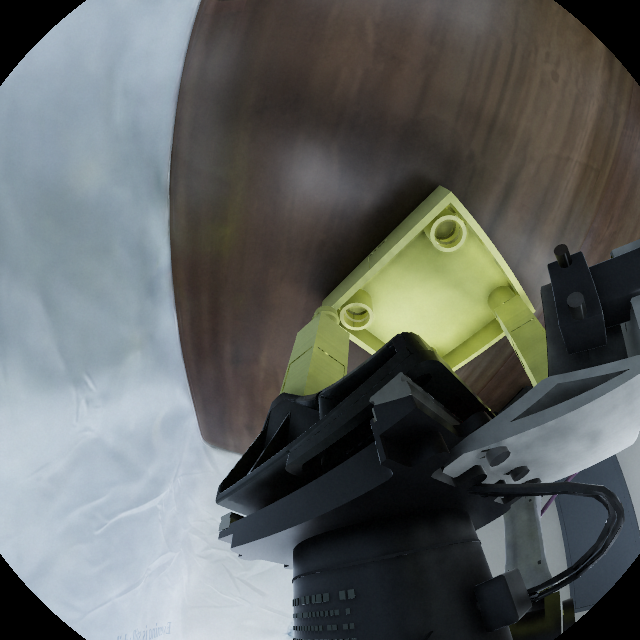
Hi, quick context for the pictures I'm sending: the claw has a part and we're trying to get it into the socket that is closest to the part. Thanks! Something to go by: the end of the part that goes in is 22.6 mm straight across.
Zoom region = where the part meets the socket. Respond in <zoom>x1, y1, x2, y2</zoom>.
<zoom>250, 250, 400, 400</zoom>
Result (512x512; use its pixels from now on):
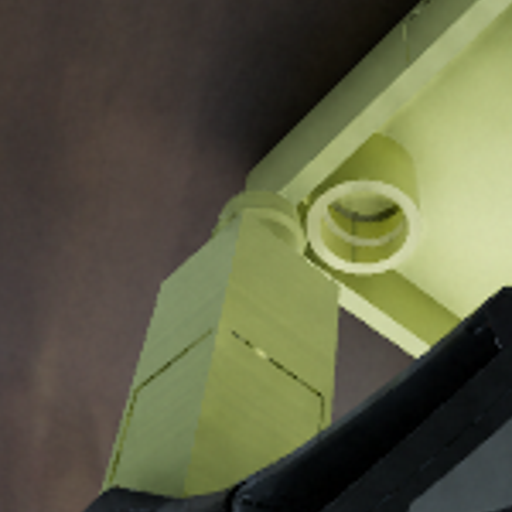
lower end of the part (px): (260, 221)
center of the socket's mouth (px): (364, 228)
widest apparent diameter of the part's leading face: 81 px
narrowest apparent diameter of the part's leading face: 64 px
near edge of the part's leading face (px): (261, 187)
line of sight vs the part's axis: 36°
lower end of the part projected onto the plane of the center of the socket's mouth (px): (265, 187)
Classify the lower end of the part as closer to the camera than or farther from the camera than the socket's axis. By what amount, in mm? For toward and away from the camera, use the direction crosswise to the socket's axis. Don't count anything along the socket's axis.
11.3 mm closer
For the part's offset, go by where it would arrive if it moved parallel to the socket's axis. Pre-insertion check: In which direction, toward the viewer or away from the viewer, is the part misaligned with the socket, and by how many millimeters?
Toward the viewer, 11.3 mm
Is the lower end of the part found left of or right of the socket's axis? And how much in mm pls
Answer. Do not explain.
27.3 mm left
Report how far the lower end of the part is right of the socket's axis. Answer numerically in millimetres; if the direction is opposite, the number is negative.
-27.3
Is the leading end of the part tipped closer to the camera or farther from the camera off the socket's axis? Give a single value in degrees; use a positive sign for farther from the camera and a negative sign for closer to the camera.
0
